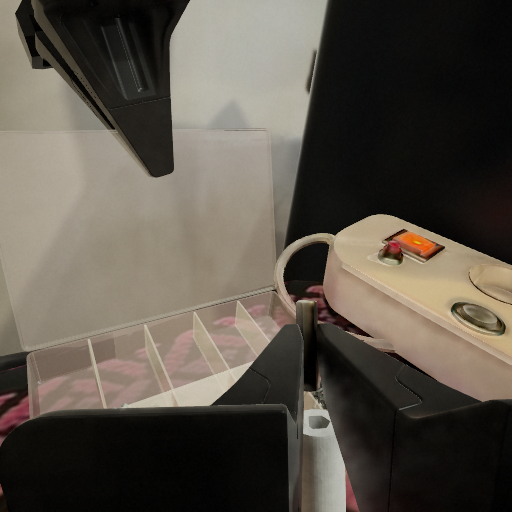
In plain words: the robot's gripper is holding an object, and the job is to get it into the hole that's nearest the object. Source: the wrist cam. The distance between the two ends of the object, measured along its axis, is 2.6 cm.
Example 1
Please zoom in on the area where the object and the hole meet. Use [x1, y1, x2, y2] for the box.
[180, 220, 410, 450]
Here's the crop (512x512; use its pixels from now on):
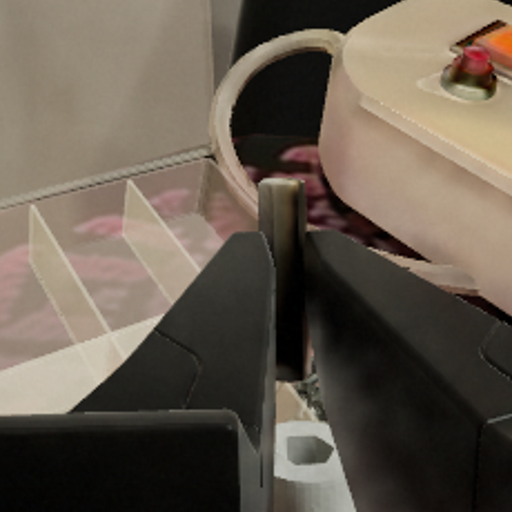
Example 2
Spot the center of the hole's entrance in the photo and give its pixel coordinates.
(305, 449)
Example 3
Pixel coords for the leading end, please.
(288, 375)
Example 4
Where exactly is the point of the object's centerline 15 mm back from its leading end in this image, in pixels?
(284, 262)
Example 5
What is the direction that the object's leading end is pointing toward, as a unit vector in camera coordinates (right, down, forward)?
[0.04, 1.00, 0.00]
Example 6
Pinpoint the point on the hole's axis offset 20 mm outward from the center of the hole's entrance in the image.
(301, 306)
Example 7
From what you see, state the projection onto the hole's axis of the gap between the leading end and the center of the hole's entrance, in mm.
11.2 mm
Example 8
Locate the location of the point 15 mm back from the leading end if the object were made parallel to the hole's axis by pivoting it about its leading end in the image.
(284, 265)
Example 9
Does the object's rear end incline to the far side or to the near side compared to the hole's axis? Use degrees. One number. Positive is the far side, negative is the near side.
+5
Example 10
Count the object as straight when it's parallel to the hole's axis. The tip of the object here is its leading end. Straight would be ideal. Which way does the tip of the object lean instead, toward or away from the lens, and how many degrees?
Toward the lens, 5°
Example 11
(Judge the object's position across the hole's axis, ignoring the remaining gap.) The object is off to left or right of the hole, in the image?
Left
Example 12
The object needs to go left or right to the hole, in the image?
Right
